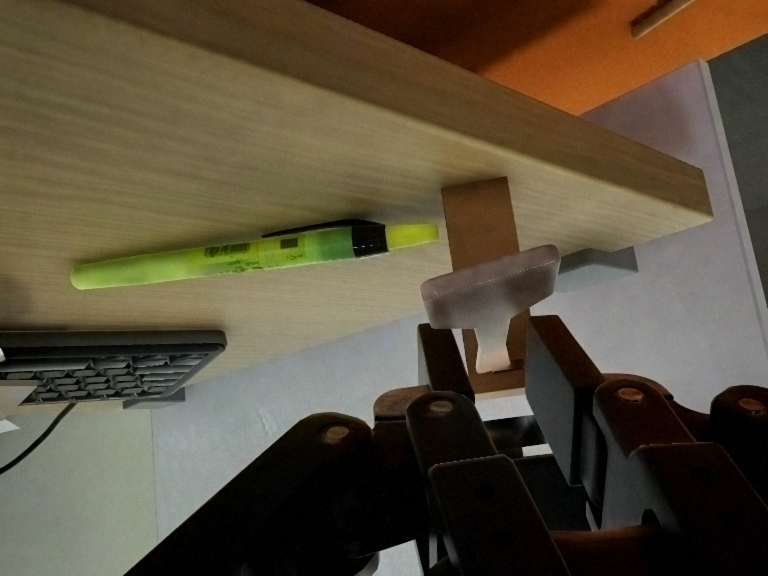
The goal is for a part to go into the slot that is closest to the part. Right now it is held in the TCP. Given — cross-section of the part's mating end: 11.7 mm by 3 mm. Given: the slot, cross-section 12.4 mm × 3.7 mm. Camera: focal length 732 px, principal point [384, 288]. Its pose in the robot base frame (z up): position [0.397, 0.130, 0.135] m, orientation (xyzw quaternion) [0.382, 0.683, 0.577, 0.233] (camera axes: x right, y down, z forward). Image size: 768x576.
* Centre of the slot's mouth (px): [508, 366]
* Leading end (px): [492, 365]
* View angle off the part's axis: 5.6°
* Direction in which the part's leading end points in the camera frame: [0.15, 0.20, 0.97]
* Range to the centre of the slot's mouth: 26.6 cm
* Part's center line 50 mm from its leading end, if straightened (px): [487, 347]
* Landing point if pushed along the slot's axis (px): [493, 368]
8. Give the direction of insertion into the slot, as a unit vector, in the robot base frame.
[0.68, 0.73, 0.00]
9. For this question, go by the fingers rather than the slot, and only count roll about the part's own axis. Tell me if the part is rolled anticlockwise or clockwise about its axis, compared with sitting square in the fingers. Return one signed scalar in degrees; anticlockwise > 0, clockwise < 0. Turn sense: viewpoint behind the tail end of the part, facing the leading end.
+11.4
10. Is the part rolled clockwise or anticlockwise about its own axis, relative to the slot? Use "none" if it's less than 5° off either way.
Anticlockwise
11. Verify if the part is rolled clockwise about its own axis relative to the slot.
No
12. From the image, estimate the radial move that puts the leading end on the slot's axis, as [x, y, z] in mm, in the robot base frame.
[-3.8, 3.5, -0.1]
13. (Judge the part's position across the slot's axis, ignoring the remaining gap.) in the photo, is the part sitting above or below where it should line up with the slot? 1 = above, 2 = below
2
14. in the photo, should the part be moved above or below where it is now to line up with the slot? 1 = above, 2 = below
1
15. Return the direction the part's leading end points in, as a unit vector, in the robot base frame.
[0.70, 0.72, -0.01]
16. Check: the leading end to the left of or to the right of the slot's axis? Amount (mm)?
Left, 5.1 mm
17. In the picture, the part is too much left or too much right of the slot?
Too much left
